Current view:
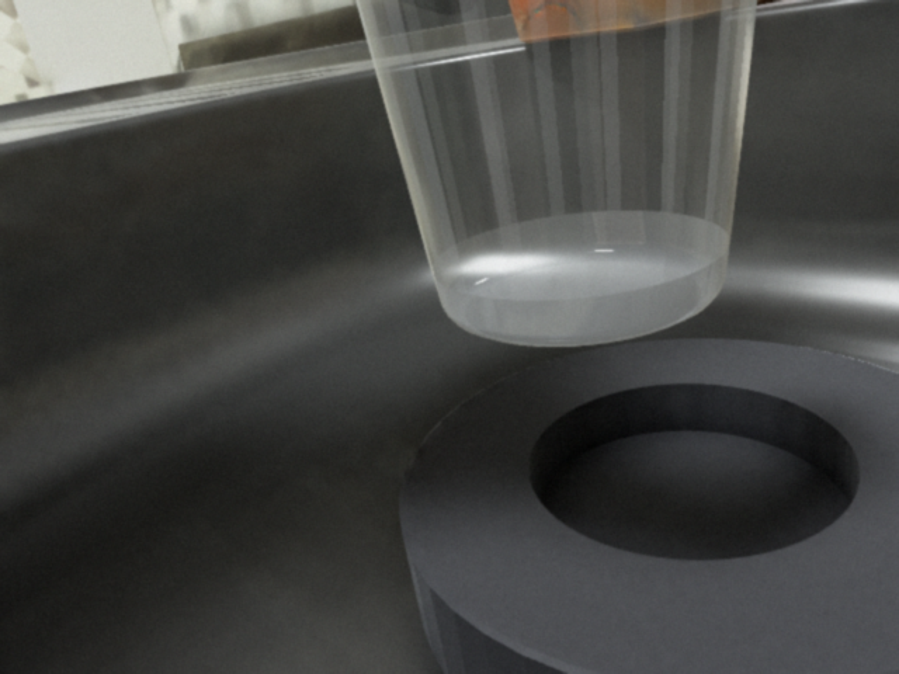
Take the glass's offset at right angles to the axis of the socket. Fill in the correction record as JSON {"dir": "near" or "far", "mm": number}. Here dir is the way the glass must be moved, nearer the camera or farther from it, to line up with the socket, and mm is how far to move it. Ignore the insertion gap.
{"dir": "near", "mm": 21.3}
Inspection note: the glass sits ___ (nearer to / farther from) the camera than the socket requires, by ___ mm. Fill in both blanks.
Farther from, 21.3 mm
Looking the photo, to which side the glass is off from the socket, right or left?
Left
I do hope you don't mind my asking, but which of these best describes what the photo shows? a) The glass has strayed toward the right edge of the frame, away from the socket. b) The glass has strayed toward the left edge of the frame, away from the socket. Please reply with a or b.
b
